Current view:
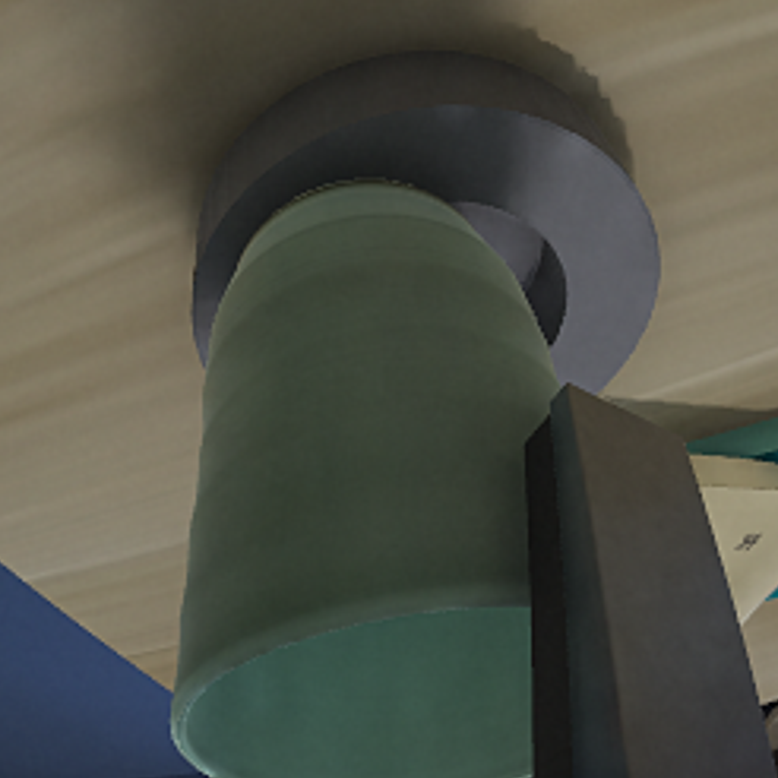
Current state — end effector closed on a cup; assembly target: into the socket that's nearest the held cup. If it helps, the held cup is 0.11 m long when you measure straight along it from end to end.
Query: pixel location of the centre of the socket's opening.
(433, 321)
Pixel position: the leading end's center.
(361, 286)
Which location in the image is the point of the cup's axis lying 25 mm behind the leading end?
(371, 358)
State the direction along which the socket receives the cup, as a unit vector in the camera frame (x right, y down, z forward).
[-0.07, -0.70, 0.71]
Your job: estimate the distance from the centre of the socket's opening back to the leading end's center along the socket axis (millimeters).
5.1
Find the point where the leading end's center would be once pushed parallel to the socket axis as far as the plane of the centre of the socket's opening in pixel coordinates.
(359, 273)
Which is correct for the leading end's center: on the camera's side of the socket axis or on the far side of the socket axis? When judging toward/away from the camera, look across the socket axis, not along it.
camera's side
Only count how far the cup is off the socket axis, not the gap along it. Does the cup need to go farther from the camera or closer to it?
Farther from the camera, by 20.5 mm.
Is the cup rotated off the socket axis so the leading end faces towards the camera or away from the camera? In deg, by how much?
1 deg away
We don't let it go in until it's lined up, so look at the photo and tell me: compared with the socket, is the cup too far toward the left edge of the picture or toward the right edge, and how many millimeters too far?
Toward the left edge, 16.1 mm
